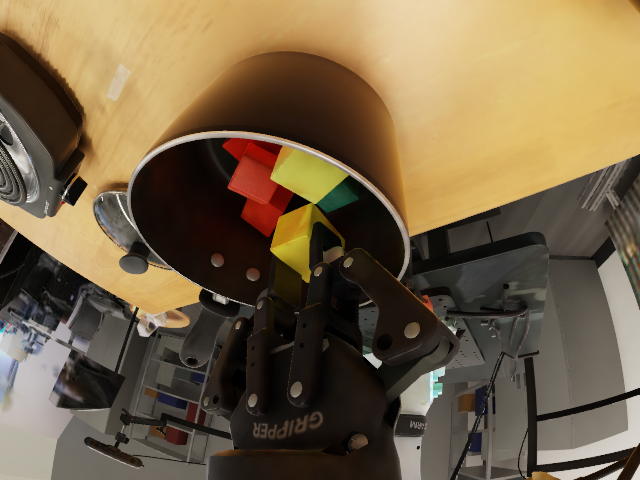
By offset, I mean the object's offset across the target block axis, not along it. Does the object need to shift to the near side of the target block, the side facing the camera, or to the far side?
near

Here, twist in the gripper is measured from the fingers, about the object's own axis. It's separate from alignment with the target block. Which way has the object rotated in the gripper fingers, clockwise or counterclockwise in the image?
Clockwise

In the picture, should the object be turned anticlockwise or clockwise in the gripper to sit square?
anticlockwise

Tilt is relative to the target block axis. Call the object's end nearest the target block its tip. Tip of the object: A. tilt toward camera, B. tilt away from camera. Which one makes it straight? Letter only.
A

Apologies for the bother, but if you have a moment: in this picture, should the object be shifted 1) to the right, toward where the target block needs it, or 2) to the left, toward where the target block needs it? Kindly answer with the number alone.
1

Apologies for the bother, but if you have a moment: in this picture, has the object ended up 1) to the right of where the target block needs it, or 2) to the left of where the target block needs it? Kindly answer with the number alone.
2

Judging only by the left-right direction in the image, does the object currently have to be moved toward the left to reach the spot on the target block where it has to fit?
No

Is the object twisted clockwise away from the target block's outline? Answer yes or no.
Yes

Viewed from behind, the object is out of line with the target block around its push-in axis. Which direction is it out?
Clockwise
